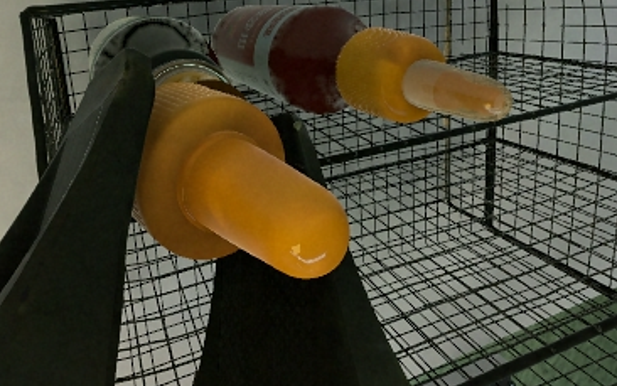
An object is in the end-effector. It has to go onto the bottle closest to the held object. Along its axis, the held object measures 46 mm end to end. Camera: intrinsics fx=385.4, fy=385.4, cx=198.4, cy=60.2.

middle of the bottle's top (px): (207, 128)
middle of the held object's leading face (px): (177, 153)
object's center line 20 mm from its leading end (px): (220, 182)
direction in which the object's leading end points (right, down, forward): [-0.43, -0.04, 0.90]
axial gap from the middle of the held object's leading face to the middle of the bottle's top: 9.5 mm
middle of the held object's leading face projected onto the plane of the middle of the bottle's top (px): (169, 140)
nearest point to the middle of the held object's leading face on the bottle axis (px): (219, 140)
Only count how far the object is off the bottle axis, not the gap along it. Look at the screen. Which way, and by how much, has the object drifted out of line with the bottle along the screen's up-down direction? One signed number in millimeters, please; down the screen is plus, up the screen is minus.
+2.0 mm
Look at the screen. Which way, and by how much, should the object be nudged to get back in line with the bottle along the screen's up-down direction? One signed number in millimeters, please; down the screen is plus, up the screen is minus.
-2.0 mm
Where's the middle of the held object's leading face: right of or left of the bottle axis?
left
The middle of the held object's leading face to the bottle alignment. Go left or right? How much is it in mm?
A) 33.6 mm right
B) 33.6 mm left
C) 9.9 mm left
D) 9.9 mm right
D
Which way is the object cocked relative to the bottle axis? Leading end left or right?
left
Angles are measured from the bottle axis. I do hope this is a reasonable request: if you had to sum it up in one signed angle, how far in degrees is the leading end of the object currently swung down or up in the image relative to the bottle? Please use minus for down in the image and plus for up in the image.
-4°
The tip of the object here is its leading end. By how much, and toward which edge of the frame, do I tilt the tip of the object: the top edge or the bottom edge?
4° toward the top edge
